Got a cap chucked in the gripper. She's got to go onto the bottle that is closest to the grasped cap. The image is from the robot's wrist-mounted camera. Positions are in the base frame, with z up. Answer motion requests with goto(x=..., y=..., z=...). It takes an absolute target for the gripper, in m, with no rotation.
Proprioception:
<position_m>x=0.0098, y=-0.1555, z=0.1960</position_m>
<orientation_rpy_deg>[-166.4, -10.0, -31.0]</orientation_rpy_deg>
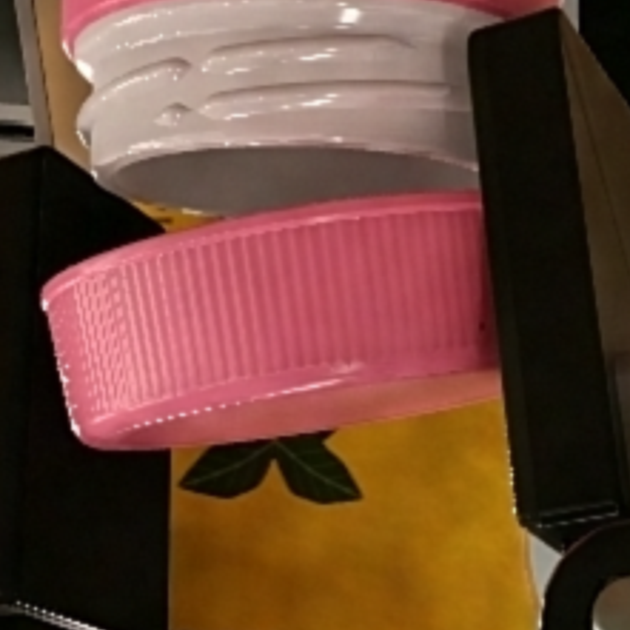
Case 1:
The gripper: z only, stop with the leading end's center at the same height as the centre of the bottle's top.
goto(x=0.0098, y=-0.1555, z=0.1895)
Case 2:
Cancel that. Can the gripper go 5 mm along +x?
goto(x=0.0148, y=-0.1555, z=0.1960)
